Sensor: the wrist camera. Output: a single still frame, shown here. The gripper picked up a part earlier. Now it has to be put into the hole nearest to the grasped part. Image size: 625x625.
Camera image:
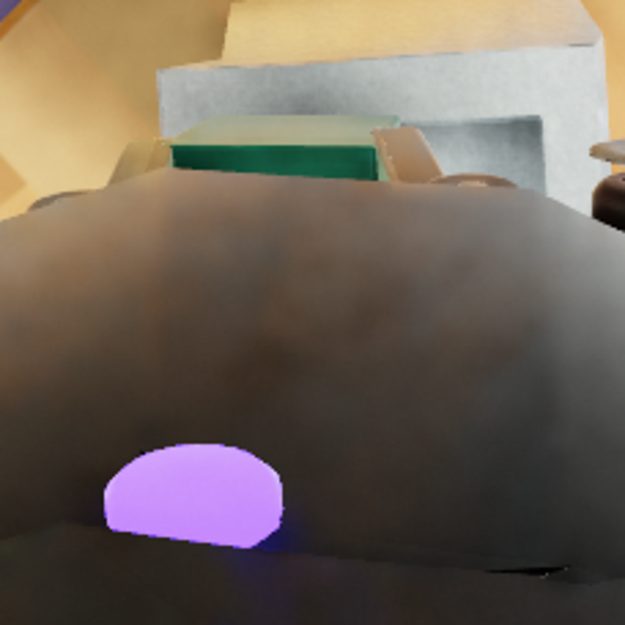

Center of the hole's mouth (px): (449, 216)
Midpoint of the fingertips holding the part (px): (276, 194)
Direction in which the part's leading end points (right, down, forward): [0.17, -0.07, 0.98]
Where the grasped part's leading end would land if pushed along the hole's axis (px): (314, 202)
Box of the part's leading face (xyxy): [211, 114, 403, 298]
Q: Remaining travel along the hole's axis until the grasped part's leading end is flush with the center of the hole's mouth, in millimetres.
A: Unclear when looking along the axis: probably 0 to 19 mm. A look from the side would settle it.
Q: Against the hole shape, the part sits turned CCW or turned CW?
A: CW
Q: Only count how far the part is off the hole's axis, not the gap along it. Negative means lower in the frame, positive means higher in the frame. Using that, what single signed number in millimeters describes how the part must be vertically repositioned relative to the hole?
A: -1.6 mm
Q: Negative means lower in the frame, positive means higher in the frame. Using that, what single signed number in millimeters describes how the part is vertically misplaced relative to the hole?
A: +1.6 mm
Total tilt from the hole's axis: 5°
